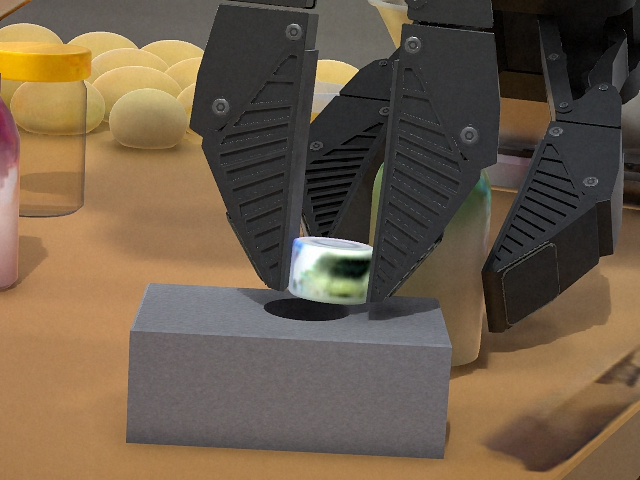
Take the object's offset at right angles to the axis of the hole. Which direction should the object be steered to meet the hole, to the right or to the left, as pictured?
It should be steered to the left.
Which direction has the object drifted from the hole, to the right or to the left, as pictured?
It has drifted to the right.
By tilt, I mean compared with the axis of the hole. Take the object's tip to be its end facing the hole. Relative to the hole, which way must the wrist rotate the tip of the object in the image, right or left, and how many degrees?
Right, 4 degrees
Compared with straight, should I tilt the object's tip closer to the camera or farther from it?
Farther from the camera.
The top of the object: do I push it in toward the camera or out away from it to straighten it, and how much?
In toward the camera, 5 degrees
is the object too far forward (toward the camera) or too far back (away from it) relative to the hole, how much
too far back, 3.6 mm
